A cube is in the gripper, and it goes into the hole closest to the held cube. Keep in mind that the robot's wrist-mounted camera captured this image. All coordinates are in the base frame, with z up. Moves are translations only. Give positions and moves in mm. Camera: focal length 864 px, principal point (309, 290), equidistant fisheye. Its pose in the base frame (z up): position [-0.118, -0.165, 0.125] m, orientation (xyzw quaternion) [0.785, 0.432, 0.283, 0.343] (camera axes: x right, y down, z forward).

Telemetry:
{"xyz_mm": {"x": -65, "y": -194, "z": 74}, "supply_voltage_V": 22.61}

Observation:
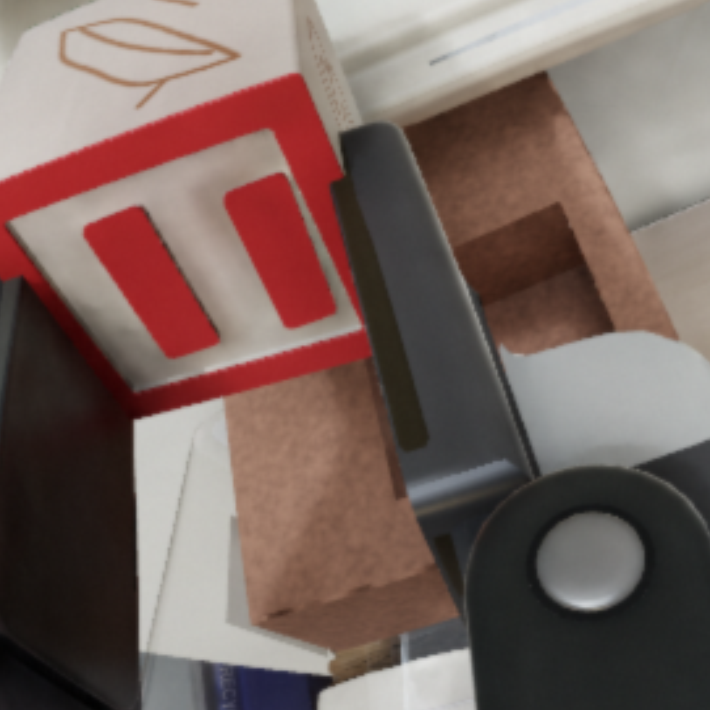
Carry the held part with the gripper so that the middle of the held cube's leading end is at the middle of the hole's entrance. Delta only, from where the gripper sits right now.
{"x": 38, "y": 15, "z": -5}
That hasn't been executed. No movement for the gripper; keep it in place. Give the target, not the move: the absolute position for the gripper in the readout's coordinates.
{"x": -65, "y": -194, "z": 74}
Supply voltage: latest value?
22.61 V
